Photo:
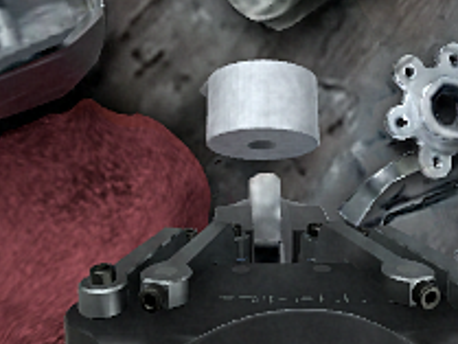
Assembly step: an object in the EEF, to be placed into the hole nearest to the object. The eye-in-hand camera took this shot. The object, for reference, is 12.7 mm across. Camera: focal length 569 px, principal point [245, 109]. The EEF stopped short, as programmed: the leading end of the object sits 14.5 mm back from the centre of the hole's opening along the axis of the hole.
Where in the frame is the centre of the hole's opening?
[262, 145]

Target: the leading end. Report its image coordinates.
[264, 176]

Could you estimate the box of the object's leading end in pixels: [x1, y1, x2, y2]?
[249, 171, 279, 181]

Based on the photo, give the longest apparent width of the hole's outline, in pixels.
32

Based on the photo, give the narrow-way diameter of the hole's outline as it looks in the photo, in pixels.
9

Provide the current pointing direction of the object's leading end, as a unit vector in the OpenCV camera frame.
[-0.01, -0.91, 0.42]

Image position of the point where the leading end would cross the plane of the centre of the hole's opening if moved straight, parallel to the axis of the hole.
[264, 143]

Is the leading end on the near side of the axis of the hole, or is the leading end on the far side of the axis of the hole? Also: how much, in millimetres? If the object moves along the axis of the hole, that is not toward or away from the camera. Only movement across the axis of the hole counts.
Unclear from this view: probably between 8.0 mm to the near side and 6.0 mm to the far side. I'd look again from closer, or from another side.

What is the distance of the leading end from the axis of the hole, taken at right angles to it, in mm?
3.4
